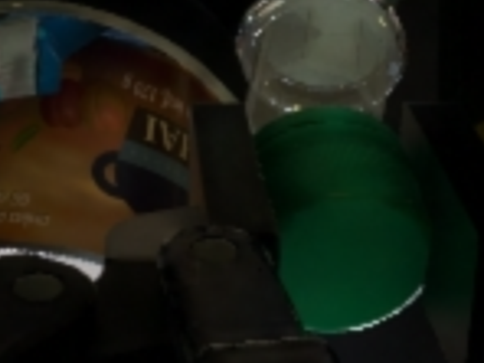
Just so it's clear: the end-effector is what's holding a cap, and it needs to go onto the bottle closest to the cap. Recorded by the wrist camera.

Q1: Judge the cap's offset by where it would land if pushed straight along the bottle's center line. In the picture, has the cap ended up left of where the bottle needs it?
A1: No
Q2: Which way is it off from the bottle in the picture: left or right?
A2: Right
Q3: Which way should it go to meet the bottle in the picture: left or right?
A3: Left
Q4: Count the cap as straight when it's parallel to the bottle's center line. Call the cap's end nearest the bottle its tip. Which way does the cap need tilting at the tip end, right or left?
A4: Right
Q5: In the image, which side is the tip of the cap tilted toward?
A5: Left
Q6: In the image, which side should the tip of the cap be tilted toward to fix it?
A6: Right
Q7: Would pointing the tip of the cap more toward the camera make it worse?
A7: No
